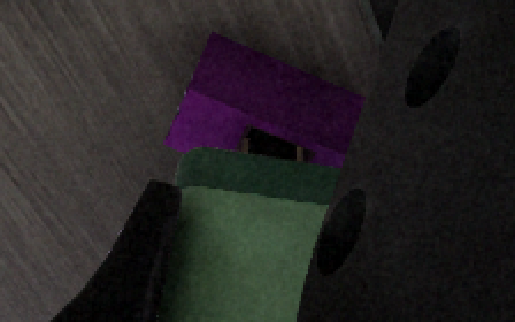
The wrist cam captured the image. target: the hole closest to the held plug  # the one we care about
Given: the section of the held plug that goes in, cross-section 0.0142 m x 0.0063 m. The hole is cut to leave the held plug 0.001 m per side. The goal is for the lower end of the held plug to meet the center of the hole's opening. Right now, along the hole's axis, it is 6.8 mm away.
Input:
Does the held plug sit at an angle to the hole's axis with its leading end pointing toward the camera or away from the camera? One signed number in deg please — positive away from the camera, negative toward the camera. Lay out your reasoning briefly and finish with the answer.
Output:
If it were straight, the held plug would be seen about 41° from end-on
It's seen about 40° from end-on
Its rear end leans 41 - 40 = 1° toward the camera, so its leading end points away from the camera
Answer: +1
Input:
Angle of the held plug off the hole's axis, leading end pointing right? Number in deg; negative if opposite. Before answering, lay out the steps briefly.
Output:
Leading end at [270, 150]
30 mm back along its center line: [266, 248]
If it were straight, that would be at [249, 248]
The difference has a component of 17.1 px right
At about 4.99 px/mm, that's 17.1 / 4.99 = 3.4 mm
Its rear end leans asin(3.4 / 30) = 7° that way, so its leading end points left
Answer: -7
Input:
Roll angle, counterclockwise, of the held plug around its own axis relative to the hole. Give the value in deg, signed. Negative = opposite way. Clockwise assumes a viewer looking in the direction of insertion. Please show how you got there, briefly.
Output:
Across its leading end, its midline runs from [241, 145] to [299, 155]
Matched to the hole, that would run from [243, 141] to [297, 160]
So it's rolled about 13° counterclockwise
Answer: +13
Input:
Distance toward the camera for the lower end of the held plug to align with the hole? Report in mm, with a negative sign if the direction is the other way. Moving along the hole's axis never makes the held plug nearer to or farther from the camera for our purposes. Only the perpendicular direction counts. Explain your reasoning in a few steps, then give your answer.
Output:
Leading end at [270, 150], hole at [275, 150]
Gap along the axis ≈ 6.8 mm
Pushed straight in, it lands at [274, 132]
Its miss has a component of 17.6 px toward the camera
Scale that way ≈ 3.08 px/mm
Offset = 17.6 / 3.08 = 5.7 mm
Answer: -5.7
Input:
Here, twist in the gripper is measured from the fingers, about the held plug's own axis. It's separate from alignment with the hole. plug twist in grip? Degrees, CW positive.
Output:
-12°
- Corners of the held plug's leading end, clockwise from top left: [243, 135], [302, 145], [297, 165], [239, 155]
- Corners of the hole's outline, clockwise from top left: [251, 126], [311, 152], [297, 174], [239, 149]
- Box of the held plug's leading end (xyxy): [239, 135, 302, 165]
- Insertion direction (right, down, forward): [0.18, -0.49, 0.86]
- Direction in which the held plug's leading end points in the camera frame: [0.06, -0.48, 0.87]
